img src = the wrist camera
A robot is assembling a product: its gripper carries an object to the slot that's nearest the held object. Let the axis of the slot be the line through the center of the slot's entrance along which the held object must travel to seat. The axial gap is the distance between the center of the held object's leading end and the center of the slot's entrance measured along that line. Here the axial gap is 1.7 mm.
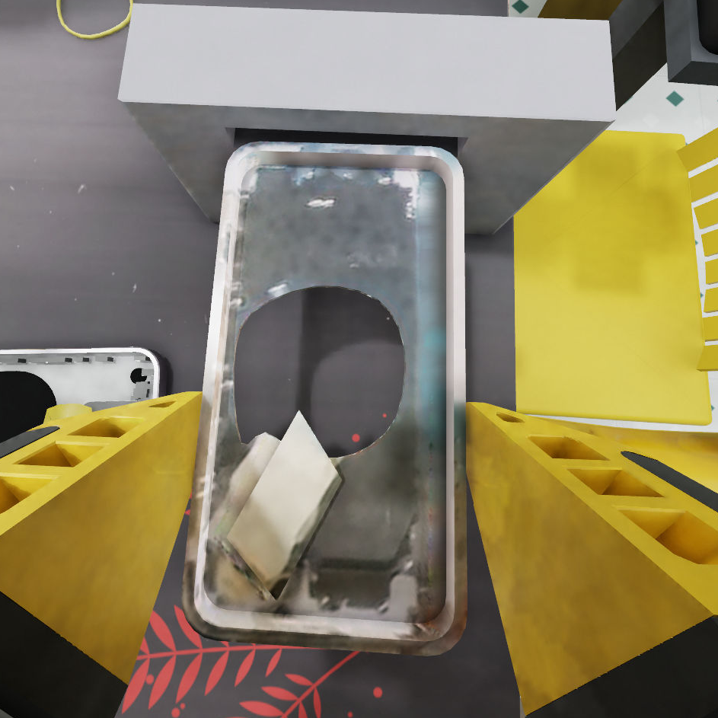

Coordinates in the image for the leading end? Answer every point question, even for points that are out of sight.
(344,152)
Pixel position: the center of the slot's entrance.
(345,142)
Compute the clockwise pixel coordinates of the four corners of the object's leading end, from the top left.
(245,140), (446,146), (438,163), (251,157)
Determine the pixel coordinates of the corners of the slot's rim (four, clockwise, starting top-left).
(224,127), (468,137), (457,157), (233,147)
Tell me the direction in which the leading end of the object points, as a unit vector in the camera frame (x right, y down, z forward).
[0.05, -0.99, 0.13]
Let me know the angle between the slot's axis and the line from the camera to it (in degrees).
49
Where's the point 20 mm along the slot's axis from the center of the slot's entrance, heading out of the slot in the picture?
(342,196)
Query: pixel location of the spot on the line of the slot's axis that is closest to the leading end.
(345,147)
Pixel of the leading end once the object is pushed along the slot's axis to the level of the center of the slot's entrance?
(344,148)
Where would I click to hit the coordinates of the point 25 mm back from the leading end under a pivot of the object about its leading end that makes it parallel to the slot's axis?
(341,219)
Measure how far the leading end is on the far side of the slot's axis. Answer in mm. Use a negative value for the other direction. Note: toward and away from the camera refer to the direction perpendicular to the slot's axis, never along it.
2.4
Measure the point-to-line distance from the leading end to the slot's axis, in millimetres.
2.4
